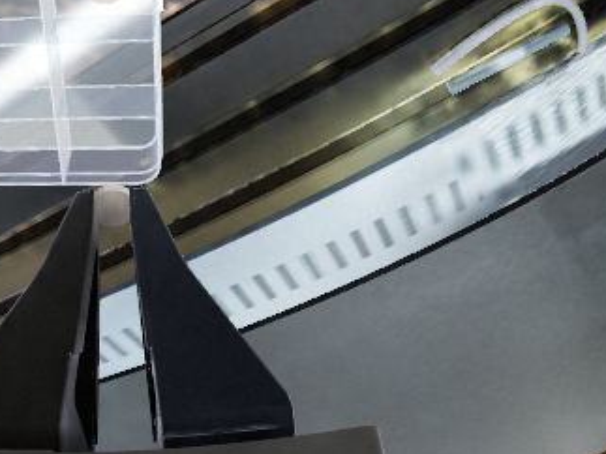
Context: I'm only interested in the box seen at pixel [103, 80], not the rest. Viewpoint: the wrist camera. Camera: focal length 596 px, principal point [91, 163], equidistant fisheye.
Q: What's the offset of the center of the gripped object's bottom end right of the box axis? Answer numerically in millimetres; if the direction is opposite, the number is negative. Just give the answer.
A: 6.1
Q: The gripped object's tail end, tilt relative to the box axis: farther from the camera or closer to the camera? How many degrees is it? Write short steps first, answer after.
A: If it were straight, the gripped object would be seen about 40° from end-on
It's seen about 40° from end-on
Its tail end leans 40 - 40 = 0°
Answer: 0°
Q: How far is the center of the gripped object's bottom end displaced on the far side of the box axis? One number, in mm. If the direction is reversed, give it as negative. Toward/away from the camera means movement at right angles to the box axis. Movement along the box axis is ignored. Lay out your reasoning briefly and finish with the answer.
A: Leading end at [112, 199], box at [103, 80]
Gap along the axis ≈ 30.9 mm
Pushed straight in, it lands at [118, 133]
Its miss has a component of 51.0 px farther from the camera
Scale that way ≈ 2.92 px/mm
Offset = 51.0 / 2.92 = 17.5 mm
Answer: 17.5
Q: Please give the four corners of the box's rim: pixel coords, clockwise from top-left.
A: [47, 44], [155, 41], [157, 115], [56, 117]
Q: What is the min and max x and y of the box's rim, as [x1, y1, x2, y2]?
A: [47, 41, 157, 117]
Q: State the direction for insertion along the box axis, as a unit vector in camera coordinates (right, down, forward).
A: [0.09, -0.59, 0.80]
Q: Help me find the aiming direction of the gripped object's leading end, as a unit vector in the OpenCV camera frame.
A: [0.00, -0.59, 0.81]
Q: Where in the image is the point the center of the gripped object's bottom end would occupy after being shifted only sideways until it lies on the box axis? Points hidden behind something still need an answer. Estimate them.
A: [95, 141]
